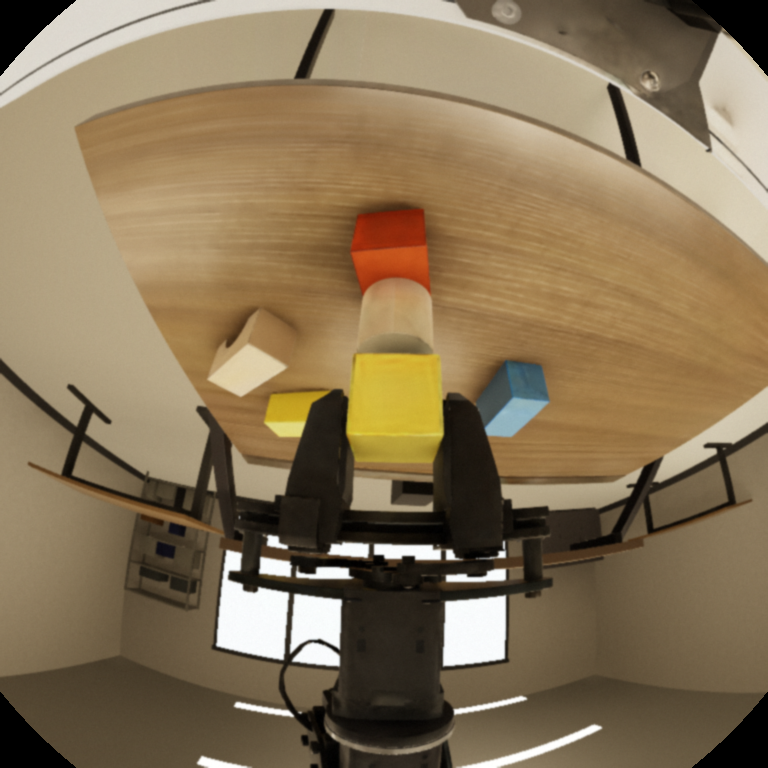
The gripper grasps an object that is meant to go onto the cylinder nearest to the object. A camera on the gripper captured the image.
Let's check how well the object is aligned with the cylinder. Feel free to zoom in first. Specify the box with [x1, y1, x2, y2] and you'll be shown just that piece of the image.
[330, 330, 510, 510]
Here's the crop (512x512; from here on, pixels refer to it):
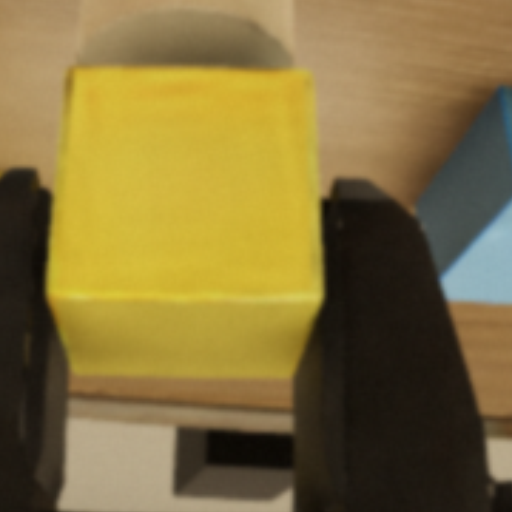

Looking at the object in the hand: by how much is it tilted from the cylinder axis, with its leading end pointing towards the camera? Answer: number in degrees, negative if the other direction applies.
2.3

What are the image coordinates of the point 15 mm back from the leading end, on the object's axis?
(186, 233)

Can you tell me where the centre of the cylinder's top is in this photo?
(184, 80)

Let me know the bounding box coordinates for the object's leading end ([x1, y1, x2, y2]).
[63, 62, 315, 182]

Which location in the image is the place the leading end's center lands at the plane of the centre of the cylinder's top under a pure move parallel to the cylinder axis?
(189, 81)

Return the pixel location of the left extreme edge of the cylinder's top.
(73, 76)

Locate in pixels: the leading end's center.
(188, 128)

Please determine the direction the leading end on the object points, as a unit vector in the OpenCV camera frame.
[0.03, -0.87, 0.49]

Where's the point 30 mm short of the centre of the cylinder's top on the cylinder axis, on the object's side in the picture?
(176, 287)
